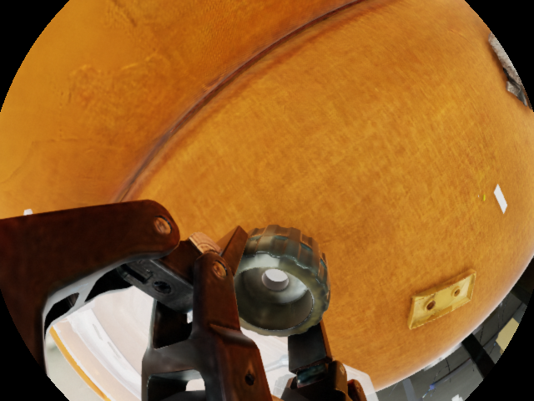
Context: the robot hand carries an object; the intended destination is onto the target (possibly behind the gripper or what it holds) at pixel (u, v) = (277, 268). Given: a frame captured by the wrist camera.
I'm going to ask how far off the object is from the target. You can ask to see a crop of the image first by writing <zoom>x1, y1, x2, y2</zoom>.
<zoom>190, 150, 370, 330</zoom>
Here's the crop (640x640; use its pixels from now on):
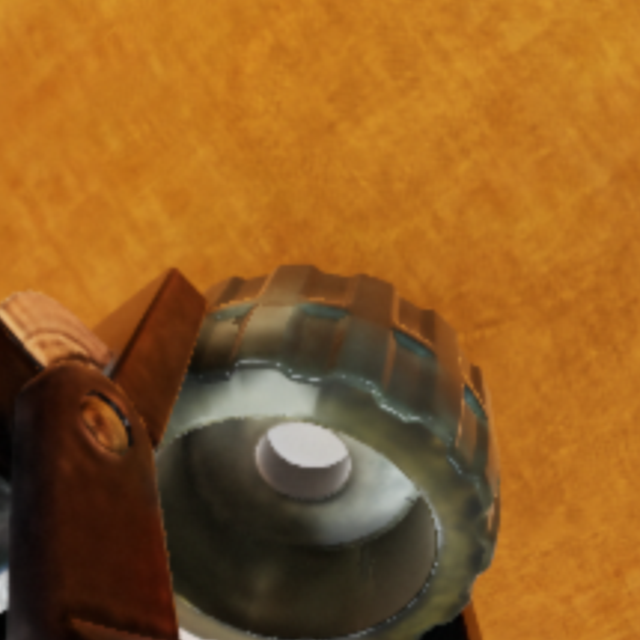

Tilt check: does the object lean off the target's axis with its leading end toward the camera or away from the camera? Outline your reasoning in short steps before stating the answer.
If it were straight, the object would be seen about 30° from end-on
It's seen about 34° from end-on
Its rear end leans 34 - 30 = 4° away from the camera, so its leading end points toward the camera
=> toward

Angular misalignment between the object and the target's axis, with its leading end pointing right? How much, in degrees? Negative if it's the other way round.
-1

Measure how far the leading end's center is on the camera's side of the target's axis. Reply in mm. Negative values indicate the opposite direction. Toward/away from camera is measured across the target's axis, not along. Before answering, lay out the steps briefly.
Leading end at [311, 429], target at [311, 420]
Gap along the axis ≈ 2.3 mm
Pushed straight on, it lands at [313, 423]
Its miss has a component of 1.4 px away from the camera
Scale that way ≈ 4.98 px/mm
Offset = 1.4 / 4.98 = 0.3 mm
=> -0.3

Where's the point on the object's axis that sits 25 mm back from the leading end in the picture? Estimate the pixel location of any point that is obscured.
[285, 523]

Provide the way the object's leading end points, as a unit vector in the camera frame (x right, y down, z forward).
[0.19, -0.21, 0.96]

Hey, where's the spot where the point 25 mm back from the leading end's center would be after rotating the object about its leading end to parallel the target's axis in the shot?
[284, 513]

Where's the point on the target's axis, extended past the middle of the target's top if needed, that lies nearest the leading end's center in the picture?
[309, 427]
